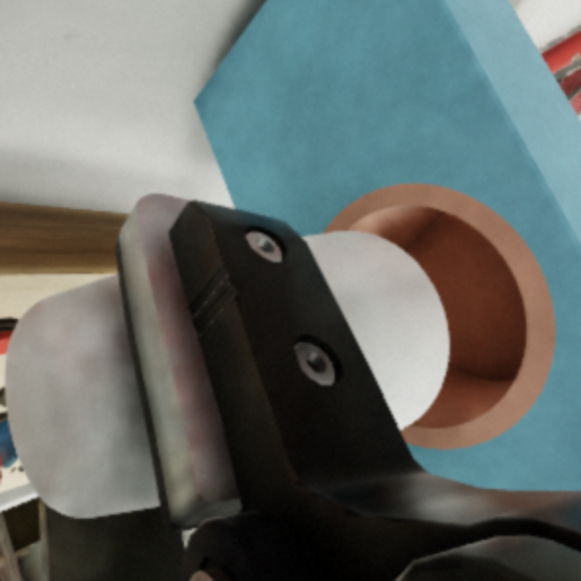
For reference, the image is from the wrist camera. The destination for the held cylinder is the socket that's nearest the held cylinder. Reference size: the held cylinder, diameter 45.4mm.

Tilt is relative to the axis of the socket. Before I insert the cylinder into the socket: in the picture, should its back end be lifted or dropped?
Dropped

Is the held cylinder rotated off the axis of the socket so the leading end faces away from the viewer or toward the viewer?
Away

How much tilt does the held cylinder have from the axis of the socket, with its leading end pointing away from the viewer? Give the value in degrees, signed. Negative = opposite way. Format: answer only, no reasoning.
3

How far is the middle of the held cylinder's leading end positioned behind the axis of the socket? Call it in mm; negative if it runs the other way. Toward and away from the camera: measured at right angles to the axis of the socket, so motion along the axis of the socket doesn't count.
10.3

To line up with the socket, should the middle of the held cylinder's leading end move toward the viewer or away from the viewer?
Toward
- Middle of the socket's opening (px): (403, 318)
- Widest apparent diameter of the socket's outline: 231 px
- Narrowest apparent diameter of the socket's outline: 200 px
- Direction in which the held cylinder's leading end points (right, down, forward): [0.74, -0.08, 0.67]
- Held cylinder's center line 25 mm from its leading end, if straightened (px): (270, 357)
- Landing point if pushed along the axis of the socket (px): (365, 327)
